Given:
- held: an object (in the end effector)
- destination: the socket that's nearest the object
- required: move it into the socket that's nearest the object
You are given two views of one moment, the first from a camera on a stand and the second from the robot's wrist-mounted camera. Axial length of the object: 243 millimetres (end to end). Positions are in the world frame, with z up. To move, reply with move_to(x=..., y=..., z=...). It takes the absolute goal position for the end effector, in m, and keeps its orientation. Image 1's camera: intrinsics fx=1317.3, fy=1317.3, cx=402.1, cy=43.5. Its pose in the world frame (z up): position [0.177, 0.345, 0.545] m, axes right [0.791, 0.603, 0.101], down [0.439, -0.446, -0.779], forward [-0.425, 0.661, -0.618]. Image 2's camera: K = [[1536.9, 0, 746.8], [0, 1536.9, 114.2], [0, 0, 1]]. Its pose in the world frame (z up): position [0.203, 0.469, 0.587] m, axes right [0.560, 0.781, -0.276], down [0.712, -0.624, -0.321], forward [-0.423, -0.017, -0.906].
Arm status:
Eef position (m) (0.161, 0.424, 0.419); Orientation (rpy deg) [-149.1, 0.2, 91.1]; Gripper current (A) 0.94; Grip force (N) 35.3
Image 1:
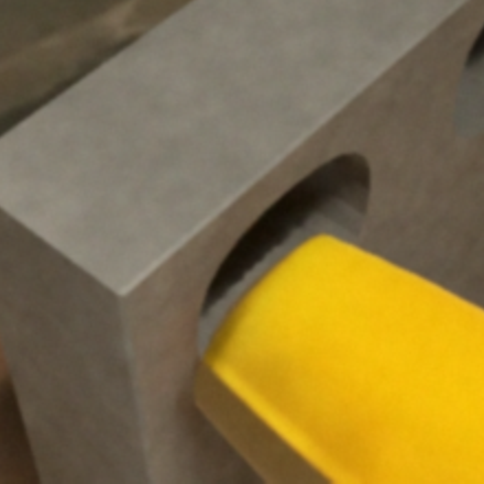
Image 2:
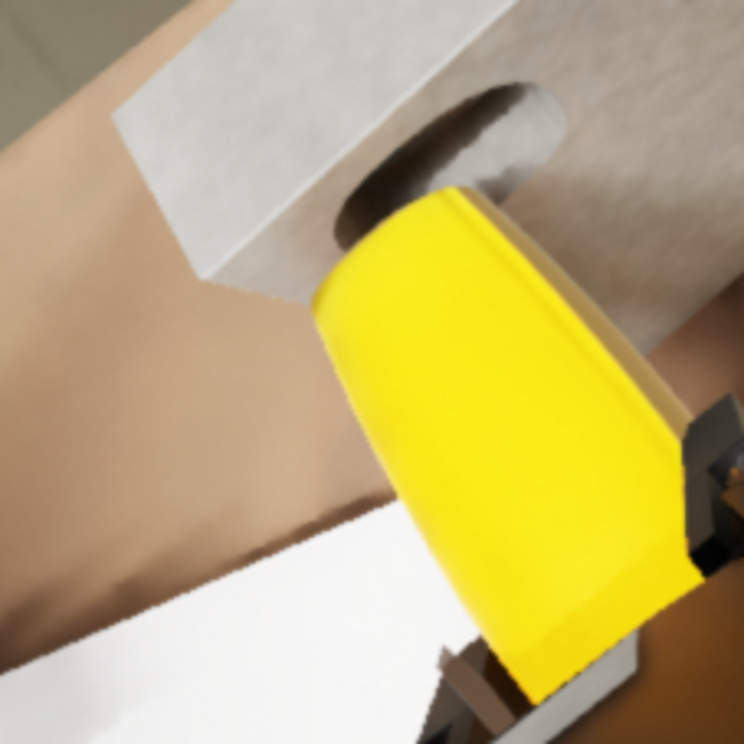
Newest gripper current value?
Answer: 0.94 A
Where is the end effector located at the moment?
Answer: (0.161, 0.424, 0.419)
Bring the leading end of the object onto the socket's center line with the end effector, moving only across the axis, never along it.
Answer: move_to(x=0.161, y=0.435, z=0.416)
